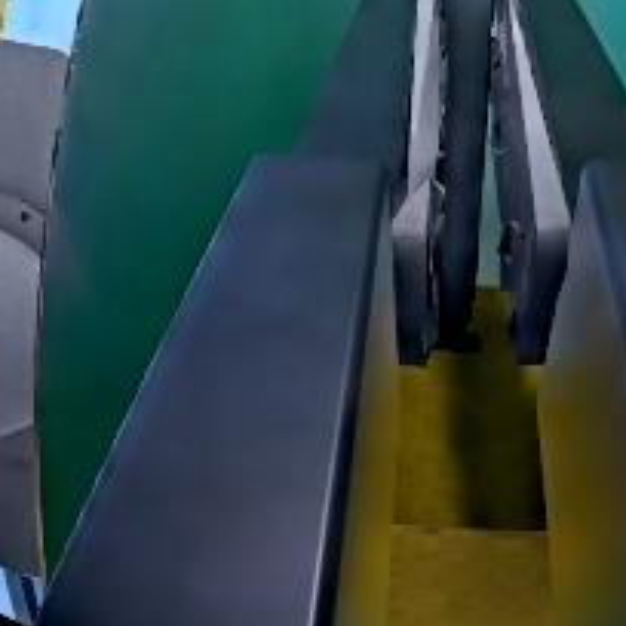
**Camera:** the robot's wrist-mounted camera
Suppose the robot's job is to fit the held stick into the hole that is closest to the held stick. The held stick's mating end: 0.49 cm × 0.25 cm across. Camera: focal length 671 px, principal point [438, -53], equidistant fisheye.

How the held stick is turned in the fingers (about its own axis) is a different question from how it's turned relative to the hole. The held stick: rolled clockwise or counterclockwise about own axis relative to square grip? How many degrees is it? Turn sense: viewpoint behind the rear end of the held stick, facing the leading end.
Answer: Hard to tell from this view: probably between 5° clockwise and 26° counterclockwise. I'd look again from closer, or from another side.

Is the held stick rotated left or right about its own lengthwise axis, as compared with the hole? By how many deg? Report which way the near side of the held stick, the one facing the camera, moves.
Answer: Can't tell exactly from this view: somewhere between 17° left and 13° right. A closer look or another angle would help.

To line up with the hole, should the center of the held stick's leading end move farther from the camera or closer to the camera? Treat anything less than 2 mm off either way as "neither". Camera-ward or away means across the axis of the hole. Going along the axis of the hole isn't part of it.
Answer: neither

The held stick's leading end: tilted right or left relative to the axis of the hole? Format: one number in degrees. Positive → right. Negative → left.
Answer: 5

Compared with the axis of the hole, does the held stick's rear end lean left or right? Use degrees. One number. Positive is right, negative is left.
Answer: -5

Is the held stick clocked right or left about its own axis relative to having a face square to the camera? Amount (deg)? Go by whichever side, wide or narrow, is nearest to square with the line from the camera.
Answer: Hard to tell from this view: probably between 6° left and 24° right. I'd look again from closer, or from another side.

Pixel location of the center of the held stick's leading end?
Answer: [453, 339]

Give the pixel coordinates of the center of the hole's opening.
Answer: [453, 340]

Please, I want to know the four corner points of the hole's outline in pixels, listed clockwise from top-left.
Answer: [427, 328], [479, 332], [480, 353], [425, 349]

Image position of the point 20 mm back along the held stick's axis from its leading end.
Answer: [459, 202]

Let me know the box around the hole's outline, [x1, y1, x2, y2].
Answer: [425, 328, 480, 353]

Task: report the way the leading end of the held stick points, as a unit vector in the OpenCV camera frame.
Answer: [-0.03, 1.00, 0.09]

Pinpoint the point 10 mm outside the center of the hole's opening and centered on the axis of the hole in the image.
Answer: [463, 279]

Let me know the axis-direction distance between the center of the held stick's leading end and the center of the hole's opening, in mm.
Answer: 0.4

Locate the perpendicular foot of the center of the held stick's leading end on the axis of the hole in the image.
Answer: [453, 338]
